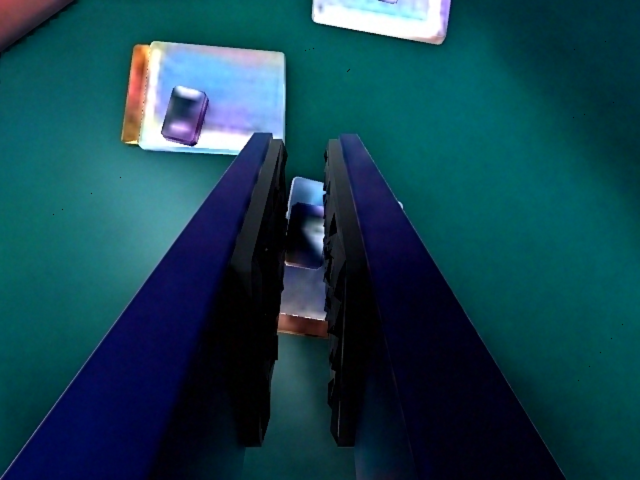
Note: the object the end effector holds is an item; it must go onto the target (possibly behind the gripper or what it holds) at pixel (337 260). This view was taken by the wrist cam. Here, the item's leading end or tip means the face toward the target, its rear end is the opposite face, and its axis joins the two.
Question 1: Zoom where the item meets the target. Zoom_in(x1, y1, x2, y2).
zoom_in(140, 50, 500, 410)
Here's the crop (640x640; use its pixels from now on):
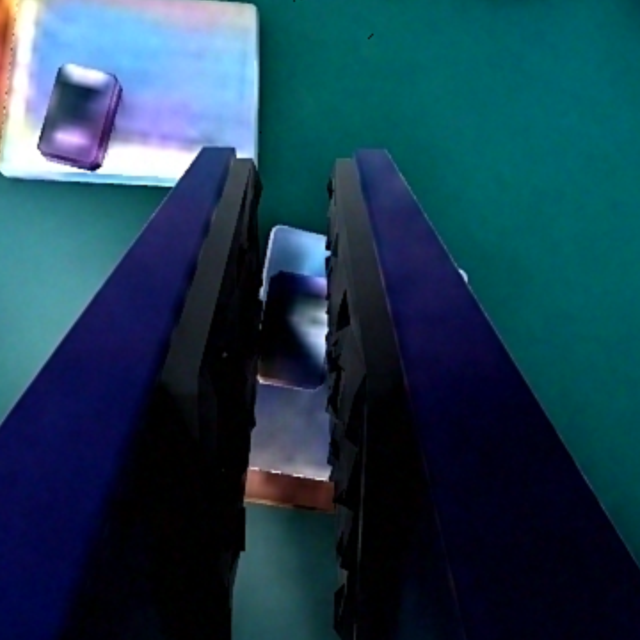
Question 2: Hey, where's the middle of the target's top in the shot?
(351, 374)
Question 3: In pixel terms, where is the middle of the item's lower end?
(296, 332)
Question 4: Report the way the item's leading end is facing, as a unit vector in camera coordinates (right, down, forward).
[-0.02, 0.14, 0.99]
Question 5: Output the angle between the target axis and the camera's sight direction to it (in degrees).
7 deg
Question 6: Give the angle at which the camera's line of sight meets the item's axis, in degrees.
8 deg
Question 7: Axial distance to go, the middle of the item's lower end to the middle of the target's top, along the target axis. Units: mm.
Can't tell exactly when looking along the axis: about 7 to 19 mm. A side view would settle it.
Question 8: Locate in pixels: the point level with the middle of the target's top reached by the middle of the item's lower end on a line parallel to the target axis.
(293, 343)
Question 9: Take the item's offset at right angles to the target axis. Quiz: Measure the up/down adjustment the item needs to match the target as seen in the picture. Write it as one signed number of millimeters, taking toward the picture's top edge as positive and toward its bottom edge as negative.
-4.3 mm
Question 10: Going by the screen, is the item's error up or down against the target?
The error is up on the screen.
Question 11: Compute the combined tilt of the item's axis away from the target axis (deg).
3 deg
